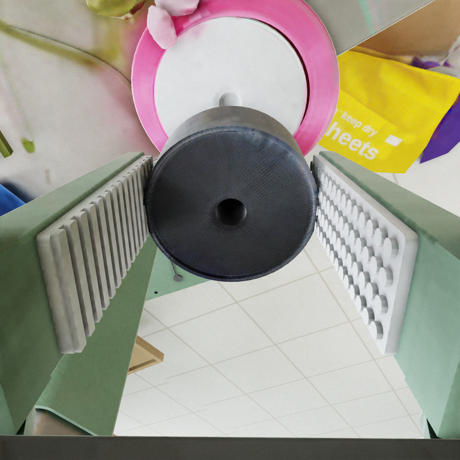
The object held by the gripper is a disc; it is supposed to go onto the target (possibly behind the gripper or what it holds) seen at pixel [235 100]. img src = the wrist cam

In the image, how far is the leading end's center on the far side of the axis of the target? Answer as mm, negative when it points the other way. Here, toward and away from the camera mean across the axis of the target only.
15.9
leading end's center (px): (231, 181)
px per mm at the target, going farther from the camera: 2.6
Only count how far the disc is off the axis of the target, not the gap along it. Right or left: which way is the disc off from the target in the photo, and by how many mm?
Left, 1.4 mm
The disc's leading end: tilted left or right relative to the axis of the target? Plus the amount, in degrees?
0 degrees
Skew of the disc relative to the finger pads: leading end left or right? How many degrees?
0 degrees
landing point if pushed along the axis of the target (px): (231, 138)
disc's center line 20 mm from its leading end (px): (231, 209)
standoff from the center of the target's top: 33.0 mm
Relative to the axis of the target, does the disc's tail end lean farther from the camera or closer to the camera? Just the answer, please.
closer
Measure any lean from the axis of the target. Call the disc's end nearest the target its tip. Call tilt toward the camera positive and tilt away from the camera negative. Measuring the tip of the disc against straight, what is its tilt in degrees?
-9°
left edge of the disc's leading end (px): (157, 181)
